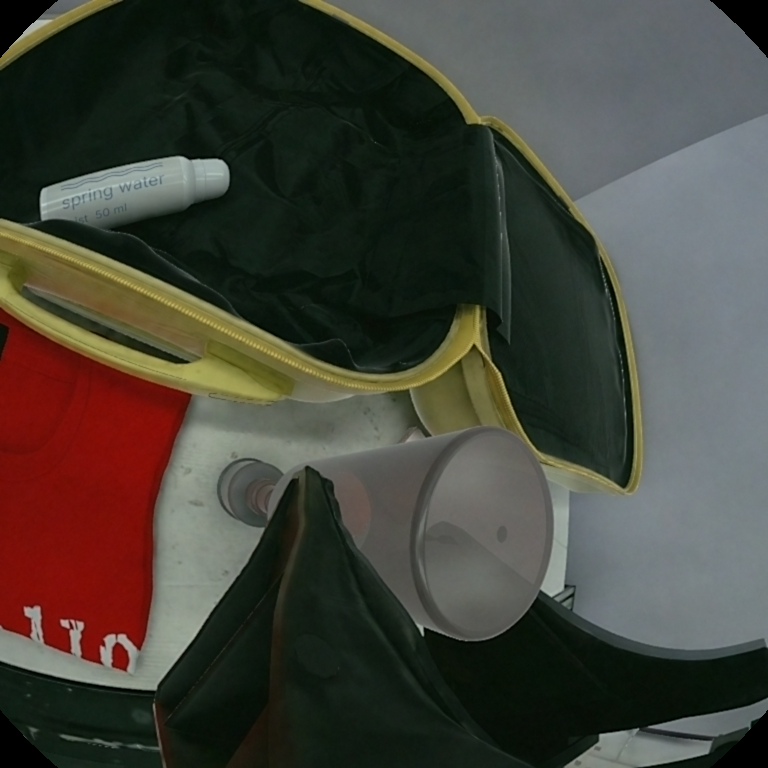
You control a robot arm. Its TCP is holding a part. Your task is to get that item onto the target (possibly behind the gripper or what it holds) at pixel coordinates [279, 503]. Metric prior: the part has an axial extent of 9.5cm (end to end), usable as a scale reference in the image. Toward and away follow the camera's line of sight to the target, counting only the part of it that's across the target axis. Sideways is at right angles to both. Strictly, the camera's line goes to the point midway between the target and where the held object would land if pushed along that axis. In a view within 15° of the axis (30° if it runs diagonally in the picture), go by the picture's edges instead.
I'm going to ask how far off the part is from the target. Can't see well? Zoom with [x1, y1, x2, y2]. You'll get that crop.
[230, 430, 400, 600]
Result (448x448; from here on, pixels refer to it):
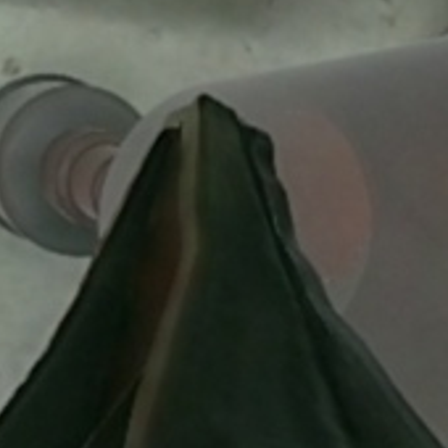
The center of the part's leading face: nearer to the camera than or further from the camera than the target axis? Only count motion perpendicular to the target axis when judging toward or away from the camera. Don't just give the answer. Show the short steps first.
Leading end at (243, 225), target at (131, 193)
Gap along the axis ≈ 31.2 mm
Pushed straight on, it lands at (180, 203)
Its miss has a component of 49.3 px further from the camera
Scale that way ≈ 4.85 px/mm
Offset = 49.3 / 4.85 = 10.2 mm
Answer: Further
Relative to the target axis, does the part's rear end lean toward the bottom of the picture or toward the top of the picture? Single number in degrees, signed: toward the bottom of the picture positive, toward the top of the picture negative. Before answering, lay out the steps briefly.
Leading end at (243, 225)
50 mm back along its center line: (414, 250)
If it were straight, that would be at (412, 278)
The difference has a component of 26.9 px toward the top of the picture
At about 8.14 px/mm, that's 26.9 / 8.14 = 3.3 mm
Its rear end leans asin(3.3 / 50) = 4° that way, so its leading end points toward the bottom of the picture
Answer: -4
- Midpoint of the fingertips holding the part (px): (438, 182)
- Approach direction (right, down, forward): [-0.55, 0.20, 0.81]
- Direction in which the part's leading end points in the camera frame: [-0.56, 0.26, 0.79]
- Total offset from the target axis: 10.3 mm
